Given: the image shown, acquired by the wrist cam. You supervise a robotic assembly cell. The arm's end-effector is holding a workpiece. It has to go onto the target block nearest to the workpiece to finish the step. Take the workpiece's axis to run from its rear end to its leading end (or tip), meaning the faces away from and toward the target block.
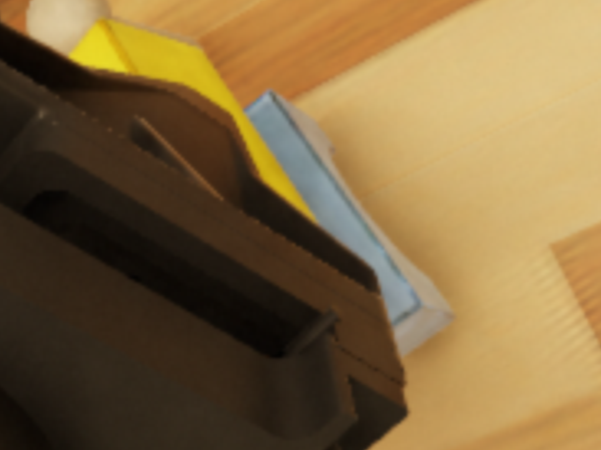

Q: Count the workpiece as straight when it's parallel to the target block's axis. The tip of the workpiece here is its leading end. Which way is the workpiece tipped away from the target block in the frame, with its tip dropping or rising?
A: rising
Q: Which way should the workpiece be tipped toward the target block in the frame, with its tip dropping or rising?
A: dropping
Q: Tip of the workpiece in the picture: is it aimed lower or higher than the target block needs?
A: higher
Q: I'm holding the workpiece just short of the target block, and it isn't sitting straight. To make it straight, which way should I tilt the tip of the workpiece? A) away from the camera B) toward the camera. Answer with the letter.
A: A
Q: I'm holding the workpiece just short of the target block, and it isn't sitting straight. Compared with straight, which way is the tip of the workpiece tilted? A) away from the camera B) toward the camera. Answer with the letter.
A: B
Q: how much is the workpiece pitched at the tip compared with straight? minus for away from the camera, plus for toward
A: +12°
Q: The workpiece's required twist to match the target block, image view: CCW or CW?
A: CW
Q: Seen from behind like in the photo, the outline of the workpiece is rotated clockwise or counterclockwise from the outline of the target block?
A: counterclockwise
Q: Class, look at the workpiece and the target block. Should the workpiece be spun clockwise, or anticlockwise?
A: clockwise
